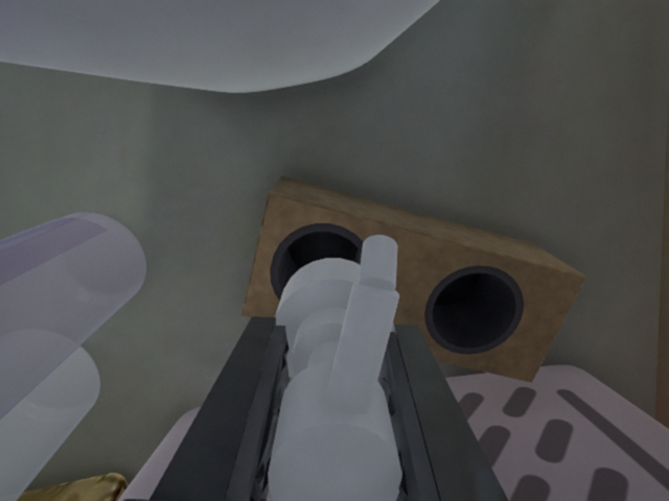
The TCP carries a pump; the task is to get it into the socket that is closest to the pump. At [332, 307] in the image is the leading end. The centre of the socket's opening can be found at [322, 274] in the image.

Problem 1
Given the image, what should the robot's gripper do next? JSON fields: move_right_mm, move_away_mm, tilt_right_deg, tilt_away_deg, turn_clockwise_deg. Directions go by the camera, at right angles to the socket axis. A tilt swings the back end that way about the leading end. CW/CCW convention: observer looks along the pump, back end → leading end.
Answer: {"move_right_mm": -2.9, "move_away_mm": 2.1, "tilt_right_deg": 0, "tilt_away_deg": 6, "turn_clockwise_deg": 0}
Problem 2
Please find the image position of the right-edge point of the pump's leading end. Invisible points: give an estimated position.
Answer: [385, 307]
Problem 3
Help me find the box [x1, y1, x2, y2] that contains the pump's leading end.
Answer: [280, 257, 384, 354]
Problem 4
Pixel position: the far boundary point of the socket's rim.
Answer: [322, 314]
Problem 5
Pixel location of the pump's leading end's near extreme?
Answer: [333, 256]
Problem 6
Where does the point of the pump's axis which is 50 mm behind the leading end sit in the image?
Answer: [339, 465]
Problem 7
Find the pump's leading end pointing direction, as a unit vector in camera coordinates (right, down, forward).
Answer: [-0.02, -0.23, 0.97]
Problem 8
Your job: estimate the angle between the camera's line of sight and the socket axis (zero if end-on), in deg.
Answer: 22 degrees
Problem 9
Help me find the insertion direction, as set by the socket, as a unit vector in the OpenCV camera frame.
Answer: [-0.02, -0.32, 0.95]
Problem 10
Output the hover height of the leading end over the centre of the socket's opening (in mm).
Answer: 26.1 mm
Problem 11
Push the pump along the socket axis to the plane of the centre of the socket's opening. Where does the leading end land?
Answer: [331, 267]
